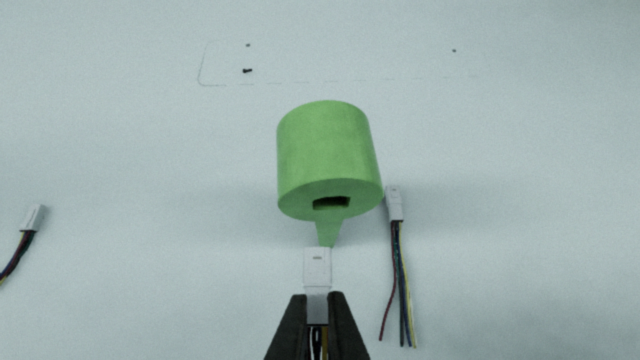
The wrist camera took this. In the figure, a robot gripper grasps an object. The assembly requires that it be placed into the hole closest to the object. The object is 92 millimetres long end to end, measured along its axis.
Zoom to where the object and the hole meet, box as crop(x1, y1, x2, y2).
crop(190, 130, 420, 360)
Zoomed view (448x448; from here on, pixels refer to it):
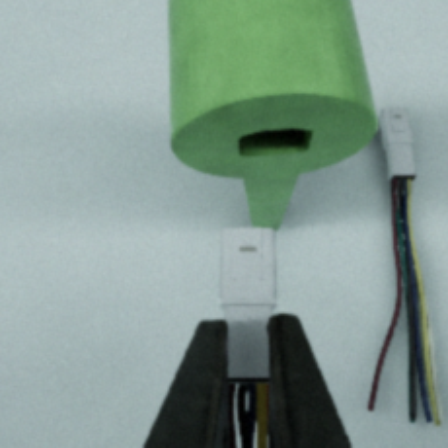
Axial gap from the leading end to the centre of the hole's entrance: 20.1 mm

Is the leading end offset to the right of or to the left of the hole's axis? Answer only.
Left

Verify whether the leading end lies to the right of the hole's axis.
No
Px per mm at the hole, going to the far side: 1.8
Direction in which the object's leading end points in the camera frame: [0.04, -0.88, 0.48]
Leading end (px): (248, 231)
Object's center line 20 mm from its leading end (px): (244, 340)
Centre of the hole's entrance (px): (274, 142)
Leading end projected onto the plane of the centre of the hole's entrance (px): (240, 140)

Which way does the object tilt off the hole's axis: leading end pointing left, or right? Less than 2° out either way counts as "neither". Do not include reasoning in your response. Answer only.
Right

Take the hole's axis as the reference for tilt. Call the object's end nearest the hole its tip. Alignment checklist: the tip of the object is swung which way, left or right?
right

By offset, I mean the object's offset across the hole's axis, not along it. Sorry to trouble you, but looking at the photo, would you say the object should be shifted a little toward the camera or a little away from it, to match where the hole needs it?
away

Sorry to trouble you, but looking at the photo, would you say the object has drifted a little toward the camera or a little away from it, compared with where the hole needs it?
toward
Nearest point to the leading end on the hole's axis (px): (285, 232)
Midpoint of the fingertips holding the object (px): (248, 338)
